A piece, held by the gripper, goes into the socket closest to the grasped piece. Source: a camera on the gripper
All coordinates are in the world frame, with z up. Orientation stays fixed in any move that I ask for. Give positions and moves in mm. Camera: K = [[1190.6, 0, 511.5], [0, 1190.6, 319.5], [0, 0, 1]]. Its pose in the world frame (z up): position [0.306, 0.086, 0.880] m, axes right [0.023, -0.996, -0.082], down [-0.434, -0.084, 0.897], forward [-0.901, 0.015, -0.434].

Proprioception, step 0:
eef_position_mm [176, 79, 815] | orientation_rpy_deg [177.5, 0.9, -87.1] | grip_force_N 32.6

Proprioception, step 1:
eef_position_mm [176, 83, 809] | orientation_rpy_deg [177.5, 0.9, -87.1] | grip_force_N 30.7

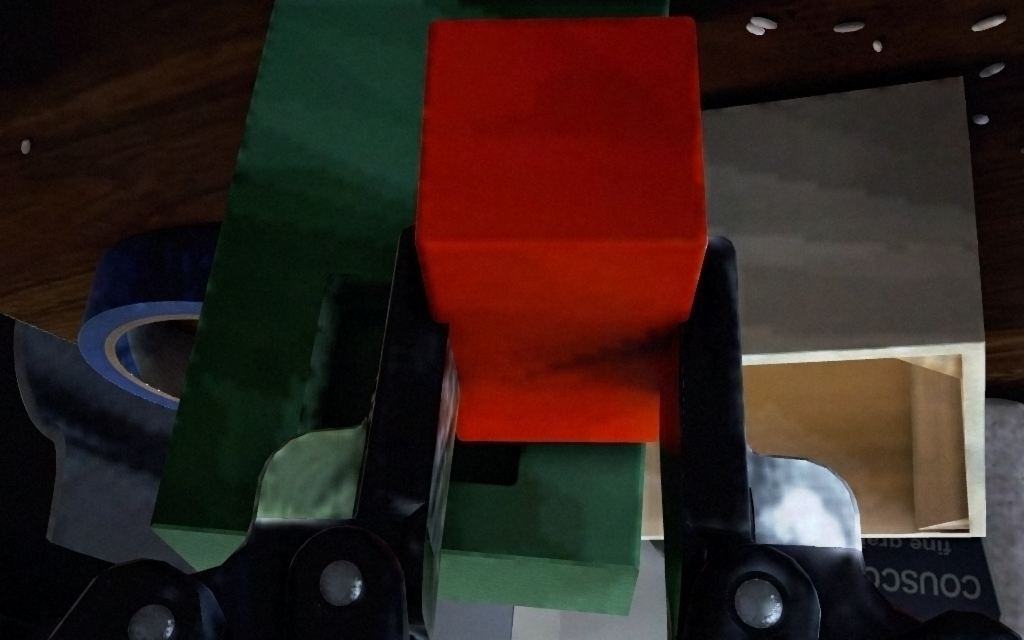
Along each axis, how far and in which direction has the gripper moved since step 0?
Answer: [0, 4, -6]
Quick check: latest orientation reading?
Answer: [177.5, 0.9, -87.1]
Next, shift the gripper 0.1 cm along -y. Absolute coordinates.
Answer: [176, 82, 809]
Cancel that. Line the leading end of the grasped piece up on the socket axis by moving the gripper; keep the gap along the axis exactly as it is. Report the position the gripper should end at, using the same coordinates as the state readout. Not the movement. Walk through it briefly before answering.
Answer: Now at [176, 83, 809]
Move by [-1, 22, 1]
x: 176 - 1 = 175
y: 83 + 22 = 105
z: 809 + 1 = 810
Final answer: [175, 105, 810]
